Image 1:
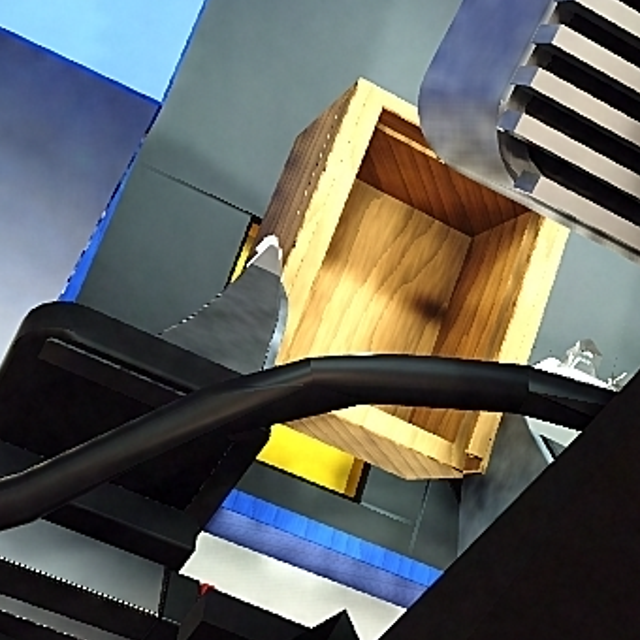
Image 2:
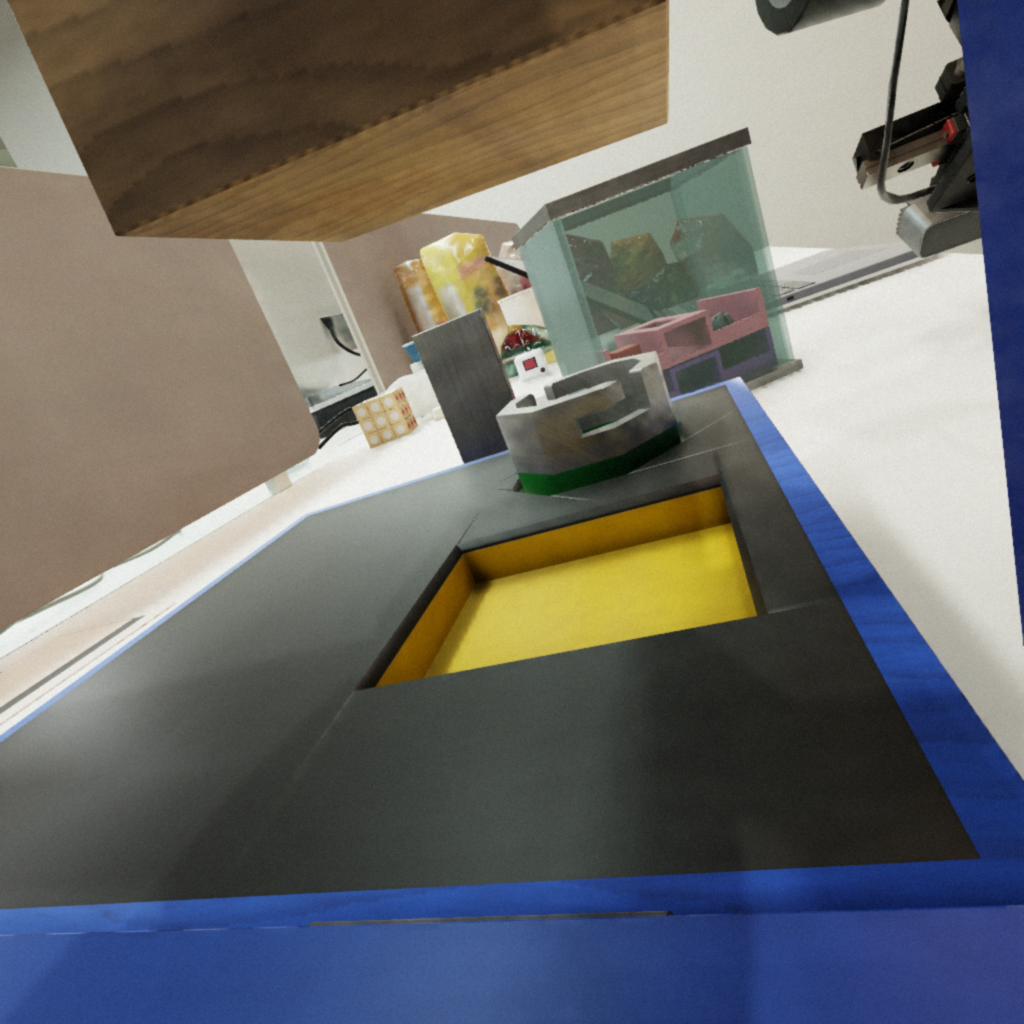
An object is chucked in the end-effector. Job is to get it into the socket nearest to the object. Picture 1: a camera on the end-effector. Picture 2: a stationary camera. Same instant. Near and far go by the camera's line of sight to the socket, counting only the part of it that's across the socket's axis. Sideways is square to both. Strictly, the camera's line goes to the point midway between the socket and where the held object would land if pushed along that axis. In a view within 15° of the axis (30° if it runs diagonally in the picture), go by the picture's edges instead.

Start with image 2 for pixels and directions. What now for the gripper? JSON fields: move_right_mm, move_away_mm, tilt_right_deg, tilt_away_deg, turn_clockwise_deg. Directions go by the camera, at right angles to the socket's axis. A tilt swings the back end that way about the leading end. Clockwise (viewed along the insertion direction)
{"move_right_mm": -3.2, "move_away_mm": 13.3, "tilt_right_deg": -5, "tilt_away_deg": 2, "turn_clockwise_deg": -1}
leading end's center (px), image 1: [351, 306]
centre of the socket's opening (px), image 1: [305, 357]
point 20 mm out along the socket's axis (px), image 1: [336, 340]
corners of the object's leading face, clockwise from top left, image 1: [296, 135], [490, 236], [407, 479], [193, 386]
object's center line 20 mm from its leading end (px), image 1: [392, 289]
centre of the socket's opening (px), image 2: [562, 567]
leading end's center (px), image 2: [438, 170]
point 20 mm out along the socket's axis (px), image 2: [521, 460]
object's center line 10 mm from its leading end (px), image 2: [410, 74]
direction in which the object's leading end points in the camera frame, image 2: [0.27, 0.91, 0.33]
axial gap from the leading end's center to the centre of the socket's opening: 5.95 cm
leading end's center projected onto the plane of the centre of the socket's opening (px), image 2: [594, 595]
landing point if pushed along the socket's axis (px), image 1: [253, 363]
